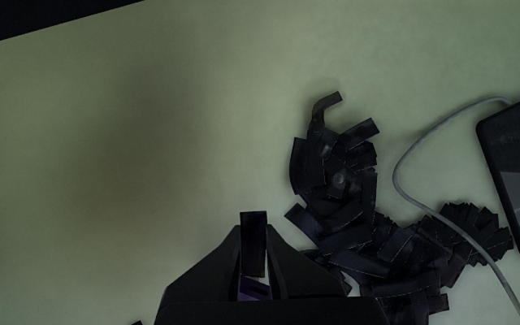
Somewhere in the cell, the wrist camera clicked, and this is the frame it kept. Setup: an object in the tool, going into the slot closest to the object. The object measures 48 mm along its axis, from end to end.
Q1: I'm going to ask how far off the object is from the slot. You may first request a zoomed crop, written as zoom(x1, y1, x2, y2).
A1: zoom(180, 175, 330, 325)
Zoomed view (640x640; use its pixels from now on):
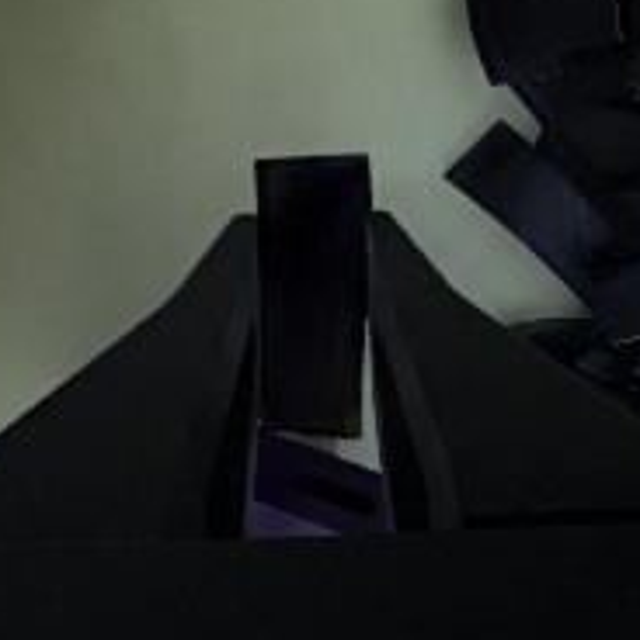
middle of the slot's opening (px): (316, 486)
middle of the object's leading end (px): (310, 435)
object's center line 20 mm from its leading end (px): (315, 325)
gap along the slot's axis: 2.9 mm
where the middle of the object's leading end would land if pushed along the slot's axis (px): (305, 449)
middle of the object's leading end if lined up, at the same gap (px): (322, 472)

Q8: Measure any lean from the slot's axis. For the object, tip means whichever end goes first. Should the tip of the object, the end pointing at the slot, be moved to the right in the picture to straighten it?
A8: No

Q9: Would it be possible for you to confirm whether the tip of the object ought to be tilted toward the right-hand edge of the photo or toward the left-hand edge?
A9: It ought to be tilted toward the left-hand edge.

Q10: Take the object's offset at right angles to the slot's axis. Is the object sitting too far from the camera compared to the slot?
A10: Yes

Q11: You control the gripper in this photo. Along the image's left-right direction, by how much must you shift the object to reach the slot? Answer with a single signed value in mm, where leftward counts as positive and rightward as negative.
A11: -3.6 mm

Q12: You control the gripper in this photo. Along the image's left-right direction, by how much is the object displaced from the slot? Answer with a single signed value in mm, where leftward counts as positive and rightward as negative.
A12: +3.6 mm
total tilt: 14.8°
